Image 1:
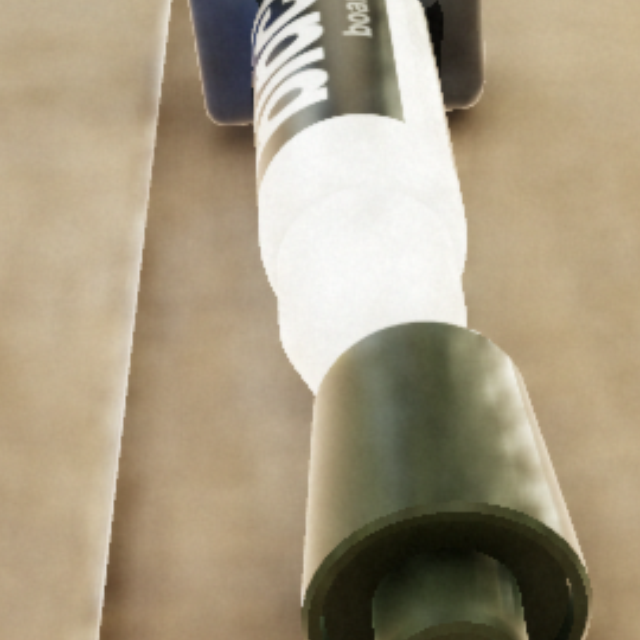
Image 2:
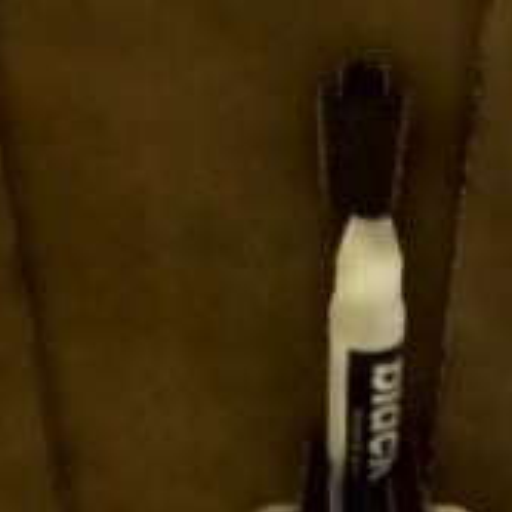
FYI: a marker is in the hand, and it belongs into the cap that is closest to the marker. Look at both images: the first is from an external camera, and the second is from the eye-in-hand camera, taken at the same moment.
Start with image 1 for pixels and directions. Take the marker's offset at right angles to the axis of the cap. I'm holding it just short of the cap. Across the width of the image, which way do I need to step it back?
To the right.
